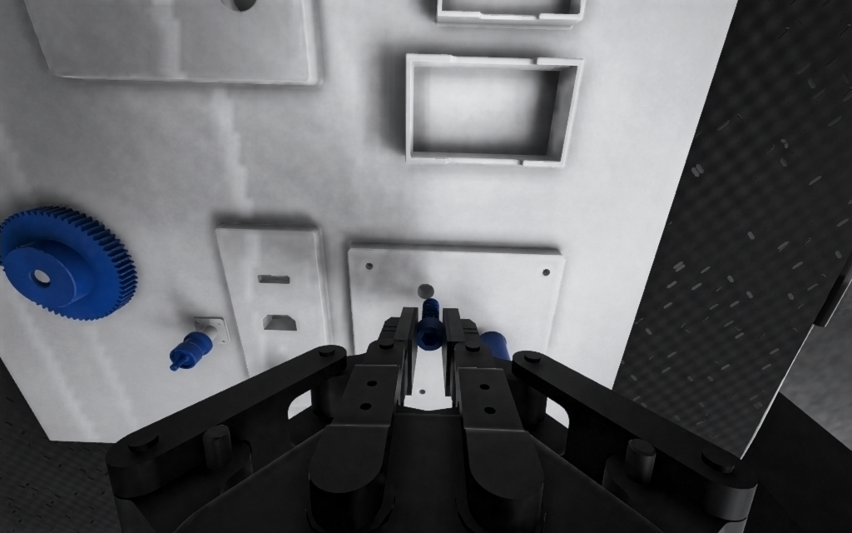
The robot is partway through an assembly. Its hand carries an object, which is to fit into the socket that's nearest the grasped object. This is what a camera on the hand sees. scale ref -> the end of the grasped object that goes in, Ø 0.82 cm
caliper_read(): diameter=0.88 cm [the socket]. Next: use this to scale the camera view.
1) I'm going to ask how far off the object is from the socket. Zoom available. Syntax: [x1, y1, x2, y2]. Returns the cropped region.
[390, 250, 490, 350]
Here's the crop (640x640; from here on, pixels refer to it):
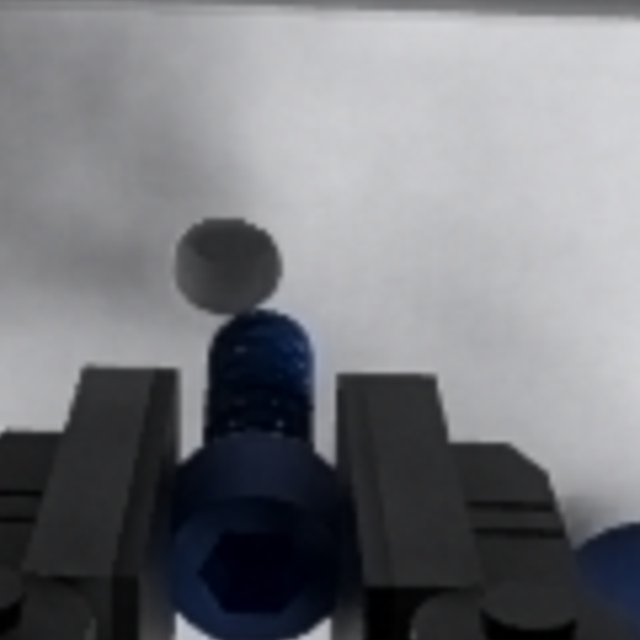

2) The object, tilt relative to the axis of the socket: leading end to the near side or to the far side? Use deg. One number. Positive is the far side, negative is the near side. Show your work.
Leading end at [260, 353]
20 mm back along its center line: [256, 502]
If it were straight, that would be at [258, 498]
The difference has a component of 4.3 px to the far side
At about 11.82 px/mm, that's 4.3 / 11.82 = 0.4 mm
Its back end leans asin(0.4 / 20) = 1° that way, so its leading end points to the near side
=> -1

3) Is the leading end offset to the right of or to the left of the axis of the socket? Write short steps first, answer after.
Leading end at [260, 353], socket at [226, 267]
Gap along the axis ≈ 9.0 mm
Pushed straight in, it lands at [261, 297]
Its miss has a component of 36.5 px right
Scale that way ≈ 12.12 px/mm
Offset = 36.5 / 12.12 = 3.0 mm
=> Right

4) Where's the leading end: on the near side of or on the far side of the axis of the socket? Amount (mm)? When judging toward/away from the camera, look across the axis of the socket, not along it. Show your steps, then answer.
Leading end at [260, 353], socket at [226, 267]
Gap along the axis ≈ 9.0 mm
Pushed straight in, it lands at [261, 297]
Its miss has a component of 28.2 px to the far side
Scale that way ≈ 10.65 px/mm
Offset = 28.2 / 10.65 = 2.6 mm
=> Far side, 2.6 mm

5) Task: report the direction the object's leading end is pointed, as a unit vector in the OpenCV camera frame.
[0.03, -0.43, 0.90]

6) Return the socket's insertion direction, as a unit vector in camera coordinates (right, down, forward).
[0.02, -0.41, 0.91]

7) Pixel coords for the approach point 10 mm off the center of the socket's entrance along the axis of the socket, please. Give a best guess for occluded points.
[223, 328]

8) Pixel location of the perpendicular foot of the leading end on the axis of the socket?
[223, 322]

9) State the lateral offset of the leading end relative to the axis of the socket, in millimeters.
4.0 mm
